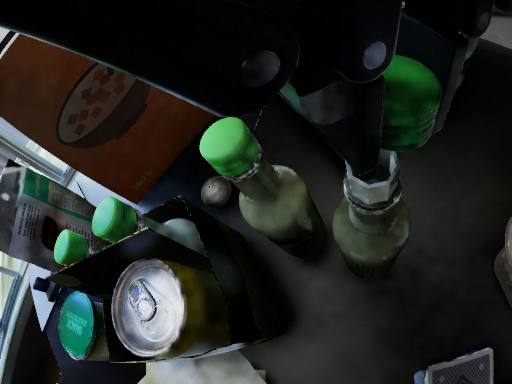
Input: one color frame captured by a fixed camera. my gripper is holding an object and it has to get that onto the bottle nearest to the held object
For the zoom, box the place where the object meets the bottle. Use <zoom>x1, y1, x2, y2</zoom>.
<zoom>290, 80, 450, 240</zoom>
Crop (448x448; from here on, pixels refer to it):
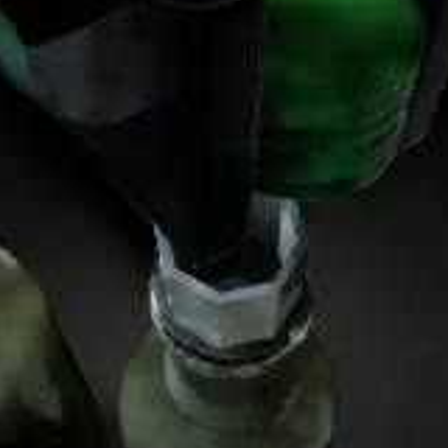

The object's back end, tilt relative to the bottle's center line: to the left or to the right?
right

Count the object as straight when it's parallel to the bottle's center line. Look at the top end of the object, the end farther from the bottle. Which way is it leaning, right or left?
Right

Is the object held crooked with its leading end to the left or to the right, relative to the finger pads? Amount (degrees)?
0°

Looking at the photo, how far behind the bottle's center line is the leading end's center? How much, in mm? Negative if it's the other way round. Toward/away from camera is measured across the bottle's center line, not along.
5.1

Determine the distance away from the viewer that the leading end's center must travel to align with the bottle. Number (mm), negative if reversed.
-5.1

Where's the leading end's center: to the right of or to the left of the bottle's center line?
right

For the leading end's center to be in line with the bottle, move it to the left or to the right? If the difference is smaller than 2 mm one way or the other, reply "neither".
left

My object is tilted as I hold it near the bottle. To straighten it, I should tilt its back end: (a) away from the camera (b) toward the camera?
b

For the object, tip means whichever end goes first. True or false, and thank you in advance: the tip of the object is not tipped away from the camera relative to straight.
True
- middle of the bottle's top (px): [230, 231]
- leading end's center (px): [286, 115]
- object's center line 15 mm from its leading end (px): [299, 10]
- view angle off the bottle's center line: 32°
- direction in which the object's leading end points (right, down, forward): [0.30, 0.46, 0.84]

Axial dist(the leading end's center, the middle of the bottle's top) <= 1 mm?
no
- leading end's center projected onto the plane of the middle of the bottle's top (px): [281, 201]
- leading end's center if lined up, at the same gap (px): [227, 149]
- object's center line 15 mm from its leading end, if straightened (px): [286, 14]
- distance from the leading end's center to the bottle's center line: 8.4 mm
